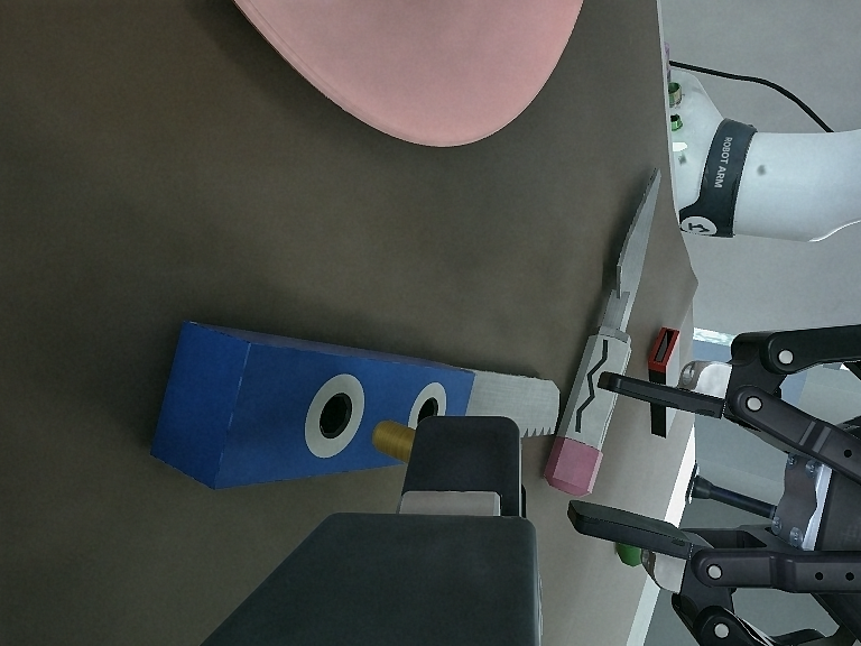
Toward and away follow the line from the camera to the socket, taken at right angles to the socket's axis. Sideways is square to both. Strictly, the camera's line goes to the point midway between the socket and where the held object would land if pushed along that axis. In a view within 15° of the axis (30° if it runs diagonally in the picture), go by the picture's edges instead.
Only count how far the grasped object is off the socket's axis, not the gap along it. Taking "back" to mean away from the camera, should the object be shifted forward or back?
forward

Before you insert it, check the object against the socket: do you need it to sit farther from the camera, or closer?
Closer
